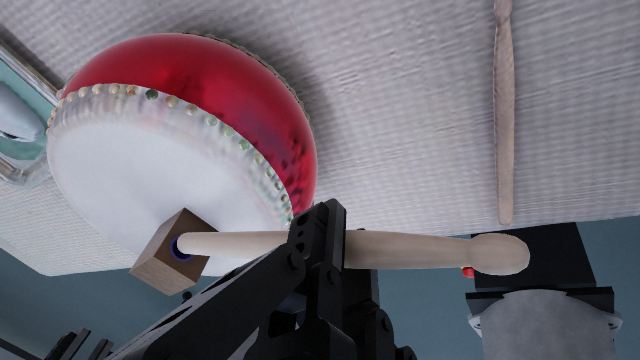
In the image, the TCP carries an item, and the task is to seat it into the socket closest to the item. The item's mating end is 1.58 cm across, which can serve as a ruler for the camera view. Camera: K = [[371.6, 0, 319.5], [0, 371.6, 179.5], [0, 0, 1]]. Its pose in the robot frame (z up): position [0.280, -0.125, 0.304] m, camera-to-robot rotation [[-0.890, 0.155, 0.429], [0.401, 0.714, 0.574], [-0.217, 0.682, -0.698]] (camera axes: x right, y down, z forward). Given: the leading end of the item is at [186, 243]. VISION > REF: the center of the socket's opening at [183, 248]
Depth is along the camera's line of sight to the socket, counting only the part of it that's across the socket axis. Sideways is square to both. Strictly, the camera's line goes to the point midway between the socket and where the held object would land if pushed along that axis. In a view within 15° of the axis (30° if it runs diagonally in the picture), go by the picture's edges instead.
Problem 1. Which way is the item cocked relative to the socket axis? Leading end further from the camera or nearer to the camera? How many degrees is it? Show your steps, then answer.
Leading end at [186, 243]
50 mm back along its center line: [215, 244]
If it were straight, that would be at [221, 221]
The difference has a component of 15.2 px nearer to the camera
At about 1.27 px/mm, that's 15.2 / 1.27 = 12.0 mm
Its tail end leans asin(12.0 / 50) = 14° that way, so its leading end points further from the camera
So: 14° further
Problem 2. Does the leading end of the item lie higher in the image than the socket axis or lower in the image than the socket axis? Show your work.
Leading end at [186, 243], socket at [183, 248]
Gap along the axis ≈ 7.1 mm
Pushed straight in, it lands at [182, 245]
Its miss has a component of 2.7 px toward the top of the picture
Scale that way ≈ 1.3 px/mm
Offset = 2.7 / 1.3 = 2.1 mm
So: higher
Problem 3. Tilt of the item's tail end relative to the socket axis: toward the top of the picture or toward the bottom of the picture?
down
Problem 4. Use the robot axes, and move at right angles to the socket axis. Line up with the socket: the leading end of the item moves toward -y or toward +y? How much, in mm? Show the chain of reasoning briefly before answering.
Move toward the bottom of the picture ≈ 2.1 mm, along [-0.31, 0.84, 0.44]
Move further from the camera ≈ -0.2 mm, along [-0.15, 0.42, -0.90]
y: 2.1 × 0.84 + -0.2 × 0.42 = 1.7 mm
So: 1.7 mm +y
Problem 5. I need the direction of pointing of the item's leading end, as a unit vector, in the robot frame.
[0.92, 0.25, -0.31]
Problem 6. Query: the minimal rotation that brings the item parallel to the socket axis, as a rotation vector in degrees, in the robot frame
[6, -17, 5]
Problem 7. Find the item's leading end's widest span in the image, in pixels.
21
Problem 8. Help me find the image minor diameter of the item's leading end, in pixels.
19
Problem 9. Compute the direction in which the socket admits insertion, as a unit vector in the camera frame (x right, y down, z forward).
[-0.69, 0.39, 0.60]
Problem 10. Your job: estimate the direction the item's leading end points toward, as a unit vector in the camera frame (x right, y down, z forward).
[-0.65, 0.11, 0.75]
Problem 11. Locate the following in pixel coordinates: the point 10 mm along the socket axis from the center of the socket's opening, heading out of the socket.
[189, 244]
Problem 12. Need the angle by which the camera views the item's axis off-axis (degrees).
21
